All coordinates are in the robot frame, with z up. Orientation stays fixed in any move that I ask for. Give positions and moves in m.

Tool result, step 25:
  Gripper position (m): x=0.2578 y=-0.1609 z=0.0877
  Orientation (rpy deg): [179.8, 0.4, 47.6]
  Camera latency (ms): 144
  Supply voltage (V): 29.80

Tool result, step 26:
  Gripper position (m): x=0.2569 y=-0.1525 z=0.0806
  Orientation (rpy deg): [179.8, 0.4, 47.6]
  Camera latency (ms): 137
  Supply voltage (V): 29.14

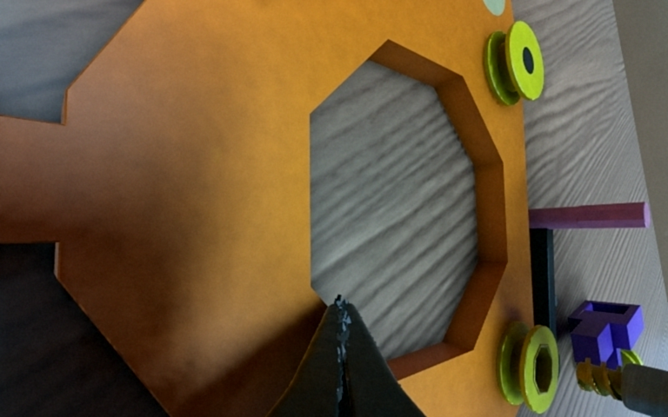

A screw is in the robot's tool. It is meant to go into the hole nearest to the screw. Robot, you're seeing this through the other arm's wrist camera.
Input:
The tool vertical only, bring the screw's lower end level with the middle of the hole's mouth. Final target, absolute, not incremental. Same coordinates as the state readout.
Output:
x=0.2569 y=-0.1525 z=0.0690
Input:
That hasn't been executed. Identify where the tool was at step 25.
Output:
x=0.2578 y=-0.1609 z=0.0877
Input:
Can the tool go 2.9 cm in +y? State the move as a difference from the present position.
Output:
x=0.0000 y=0.0290 z=0.0000
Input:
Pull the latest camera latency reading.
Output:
137 ms
